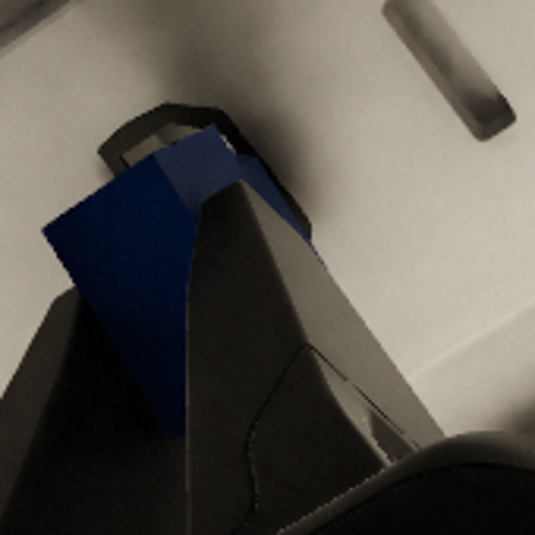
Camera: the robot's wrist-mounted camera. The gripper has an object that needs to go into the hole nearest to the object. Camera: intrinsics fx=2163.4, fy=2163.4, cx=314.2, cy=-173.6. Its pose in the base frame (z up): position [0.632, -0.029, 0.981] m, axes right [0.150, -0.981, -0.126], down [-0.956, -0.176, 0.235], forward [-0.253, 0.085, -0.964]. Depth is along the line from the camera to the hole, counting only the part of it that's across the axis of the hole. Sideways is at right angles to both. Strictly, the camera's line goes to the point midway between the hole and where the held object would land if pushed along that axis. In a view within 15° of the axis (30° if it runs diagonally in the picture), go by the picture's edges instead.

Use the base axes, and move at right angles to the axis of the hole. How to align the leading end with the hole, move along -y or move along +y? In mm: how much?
5.0 mm +y
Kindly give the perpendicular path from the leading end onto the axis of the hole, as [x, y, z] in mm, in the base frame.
[0.0, 5.0, 0.0]
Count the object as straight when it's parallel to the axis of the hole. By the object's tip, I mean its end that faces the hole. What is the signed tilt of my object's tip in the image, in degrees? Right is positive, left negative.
13°
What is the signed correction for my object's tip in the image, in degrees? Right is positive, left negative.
-13°
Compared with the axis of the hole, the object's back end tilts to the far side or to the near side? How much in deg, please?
8° to the near side
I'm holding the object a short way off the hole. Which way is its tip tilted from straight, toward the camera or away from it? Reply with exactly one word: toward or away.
away
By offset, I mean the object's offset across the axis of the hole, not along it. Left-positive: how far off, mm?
-4.9 mm
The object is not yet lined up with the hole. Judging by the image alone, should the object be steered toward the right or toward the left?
Toward the left
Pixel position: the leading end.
(258, 235)
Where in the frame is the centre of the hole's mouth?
(215, 204)
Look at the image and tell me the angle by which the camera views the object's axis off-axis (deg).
22
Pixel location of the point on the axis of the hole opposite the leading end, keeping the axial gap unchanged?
(206, 225)
